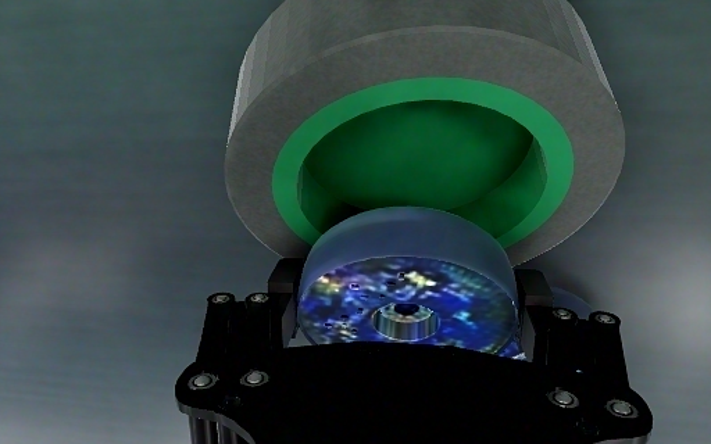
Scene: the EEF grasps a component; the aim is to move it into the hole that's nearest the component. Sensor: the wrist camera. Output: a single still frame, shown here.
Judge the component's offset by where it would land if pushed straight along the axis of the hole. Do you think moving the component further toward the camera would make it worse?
No
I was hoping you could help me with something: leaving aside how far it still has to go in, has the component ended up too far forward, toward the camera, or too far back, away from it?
back
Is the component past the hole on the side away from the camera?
Yes
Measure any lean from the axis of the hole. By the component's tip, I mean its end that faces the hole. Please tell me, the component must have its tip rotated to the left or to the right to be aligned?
To the left.
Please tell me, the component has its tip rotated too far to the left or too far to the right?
Too far to the right.
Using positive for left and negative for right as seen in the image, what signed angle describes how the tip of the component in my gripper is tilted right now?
-4°
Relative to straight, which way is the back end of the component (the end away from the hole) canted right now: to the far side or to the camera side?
Camera side
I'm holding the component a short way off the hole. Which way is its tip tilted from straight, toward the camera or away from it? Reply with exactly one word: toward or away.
away
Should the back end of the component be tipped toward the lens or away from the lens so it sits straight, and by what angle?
Away from the lens, 7°
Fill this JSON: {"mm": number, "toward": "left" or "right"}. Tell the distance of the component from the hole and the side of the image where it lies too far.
{"mm": 6, "toward": "left"}
